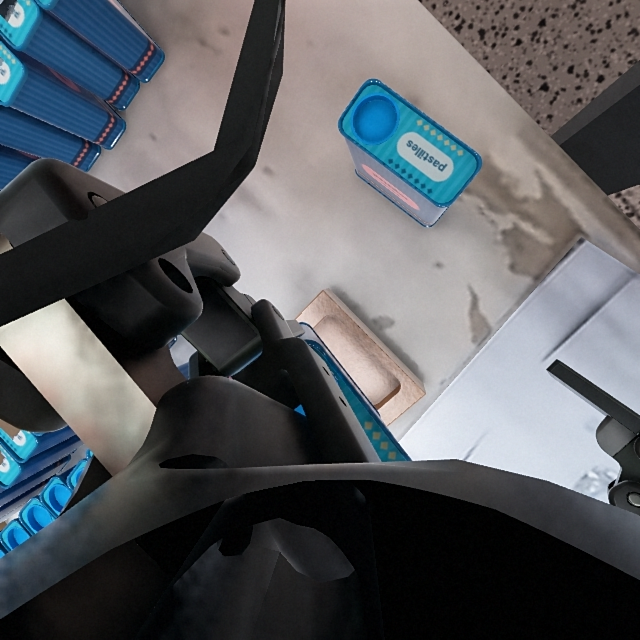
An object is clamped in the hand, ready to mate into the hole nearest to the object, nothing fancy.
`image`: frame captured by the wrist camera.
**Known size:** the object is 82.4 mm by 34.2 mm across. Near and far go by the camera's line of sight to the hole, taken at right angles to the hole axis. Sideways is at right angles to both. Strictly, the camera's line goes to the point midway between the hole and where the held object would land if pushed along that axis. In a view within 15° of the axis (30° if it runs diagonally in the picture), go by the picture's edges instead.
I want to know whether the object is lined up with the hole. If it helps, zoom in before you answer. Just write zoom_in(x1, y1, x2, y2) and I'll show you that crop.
zoom_in(200, 260, 430, 490)
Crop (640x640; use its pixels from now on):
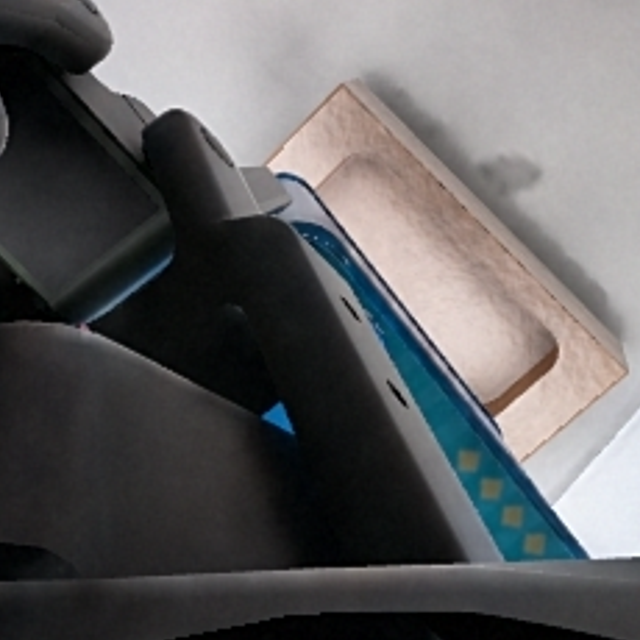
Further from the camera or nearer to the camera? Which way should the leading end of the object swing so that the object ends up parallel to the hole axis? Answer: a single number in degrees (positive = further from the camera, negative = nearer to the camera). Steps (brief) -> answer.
Leading end at (343, 351)
10 mm back along its center line: (346, 363)
If it were straight, that would be at (333, 366)
The difference has a component of 8.6 px nearer to the camera
At about 4.43 px/mm, that's 8.6 / 4.43 = 1.9 mm
Its back end leans asin(1.9 / 10) = 11° that way, so its leading end points further from the camera
So: -11
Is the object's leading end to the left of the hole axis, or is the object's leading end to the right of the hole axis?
Left
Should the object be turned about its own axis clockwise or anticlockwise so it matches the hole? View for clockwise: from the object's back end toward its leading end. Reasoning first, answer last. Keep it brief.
Across its leading end, its midline runs from (282, 399) to (403, 303)
Matched to the hole, that would run from (288, 406) to (397, 296)
So it's rolled about 7° clockwise
So: Anticlockwise
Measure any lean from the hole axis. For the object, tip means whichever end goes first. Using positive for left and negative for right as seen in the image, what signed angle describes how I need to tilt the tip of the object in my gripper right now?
-12°
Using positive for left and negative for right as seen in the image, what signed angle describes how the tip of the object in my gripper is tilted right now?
12°
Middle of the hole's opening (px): (419, 289)
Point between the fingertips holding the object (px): (410, 447)
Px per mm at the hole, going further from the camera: 3.2
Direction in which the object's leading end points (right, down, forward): [-0.07, -0.06, 1.00]
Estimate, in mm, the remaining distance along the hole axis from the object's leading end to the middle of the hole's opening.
Hard to tell at this size: about 65 to 95 mm. A closer look would help.
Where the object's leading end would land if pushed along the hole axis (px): (394, 268)
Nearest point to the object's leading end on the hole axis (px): (376, 379)
